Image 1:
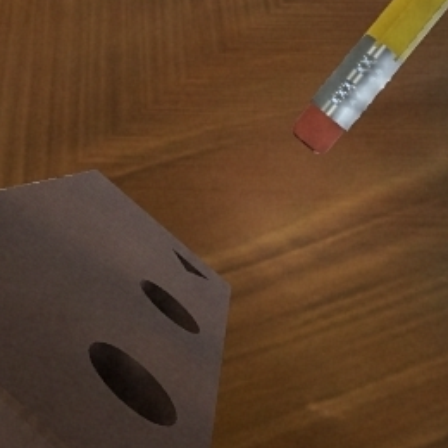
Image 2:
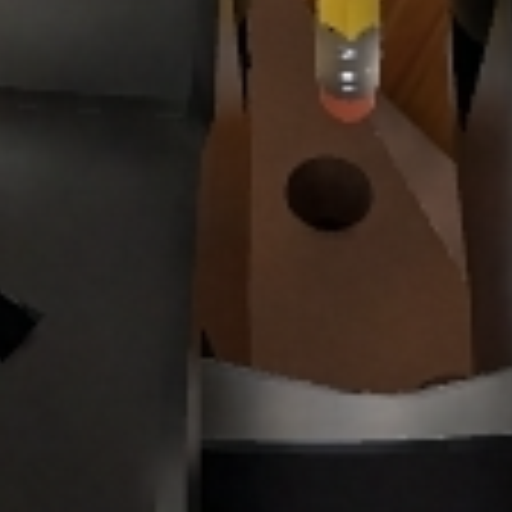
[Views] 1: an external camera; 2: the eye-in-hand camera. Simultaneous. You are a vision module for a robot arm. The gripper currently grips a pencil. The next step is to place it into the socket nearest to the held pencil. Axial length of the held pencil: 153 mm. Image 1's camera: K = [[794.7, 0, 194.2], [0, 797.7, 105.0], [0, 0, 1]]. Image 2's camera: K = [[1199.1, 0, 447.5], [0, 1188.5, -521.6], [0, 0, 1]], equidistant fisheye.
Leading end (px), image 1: [304, 145]
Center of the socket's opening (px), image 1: [169, 306]
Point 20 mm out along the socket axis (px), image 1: [249, 211]
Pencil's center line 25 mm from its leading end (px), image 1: [408, 18]
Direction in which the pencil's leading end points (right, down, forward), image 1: [-0.63, 0.77, 0.02]
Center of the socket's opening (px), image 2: [329, 192]
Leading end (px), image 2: [347, 101]
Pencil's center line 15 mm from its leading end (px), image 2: [348, 29]
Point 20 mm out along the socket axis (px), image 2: [329, 120]
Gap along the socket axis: 33.6 mm
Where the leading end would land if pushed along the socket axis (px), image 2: [344, 227]
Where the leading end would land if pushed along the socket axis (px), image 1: [163, 312]
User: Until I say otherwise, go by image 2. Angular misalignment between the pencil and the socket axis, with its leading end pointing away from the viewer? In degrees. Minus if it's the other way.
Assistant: 1
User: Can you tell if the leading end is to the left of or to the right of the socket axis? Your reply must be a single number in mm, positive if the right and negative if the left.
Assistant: 2.2
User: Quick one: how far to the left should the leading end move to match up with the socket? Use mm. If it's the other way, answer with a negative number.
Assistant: 2.2
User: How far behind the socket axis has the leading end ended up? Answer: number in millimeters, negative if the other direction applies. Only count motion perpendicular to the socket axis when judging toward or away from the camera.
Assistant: -5.9
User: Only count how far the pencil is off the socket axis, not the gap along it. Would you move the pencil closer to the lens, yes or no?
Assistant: No
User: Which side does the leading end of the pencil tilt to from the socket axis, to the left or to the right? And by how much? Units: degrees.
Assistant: 0°
